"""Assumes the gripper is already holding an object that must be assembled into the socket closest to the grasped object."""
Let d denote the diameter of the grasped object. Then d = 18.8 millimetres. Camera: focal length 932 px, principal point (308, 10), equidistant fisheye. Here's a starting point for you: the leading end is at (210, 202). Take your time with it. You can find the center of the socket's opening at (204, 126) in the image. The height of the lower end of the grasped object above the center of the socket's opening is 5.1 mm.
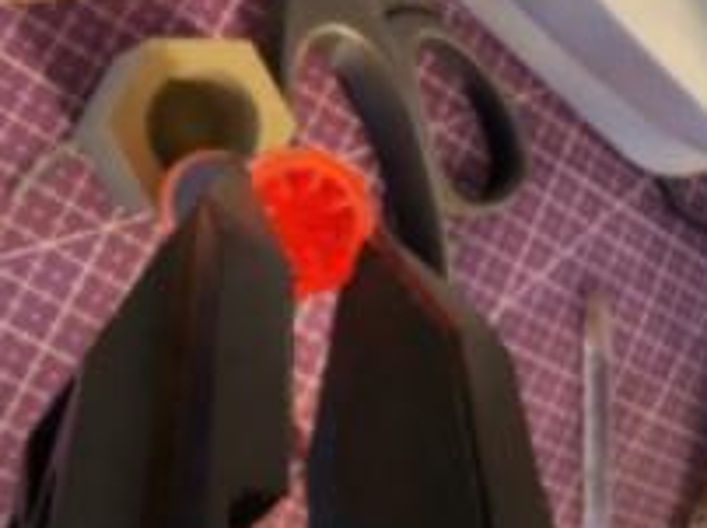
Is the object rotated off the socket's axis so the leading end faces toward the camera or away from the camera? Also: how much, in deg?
6° away
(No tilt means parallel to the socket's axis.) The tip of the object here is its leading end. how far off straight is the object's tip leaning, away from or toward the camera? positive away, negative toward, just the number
+6°
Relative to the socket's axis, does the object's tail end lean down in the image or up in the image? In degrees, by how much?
0°
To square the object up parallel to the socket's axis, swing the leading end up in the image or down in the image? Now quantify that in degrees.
0°
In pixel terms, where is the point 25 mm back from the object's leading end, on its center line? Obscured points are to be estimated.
(244, 209)
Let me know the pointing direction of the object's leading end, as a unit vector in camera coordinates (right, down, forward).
[-0.30, 0.15, 0.94]
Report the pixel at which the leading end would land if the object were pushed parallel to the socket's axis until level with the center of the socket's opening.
(202, 201)
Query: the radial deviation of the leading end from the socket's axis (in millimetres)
13.9
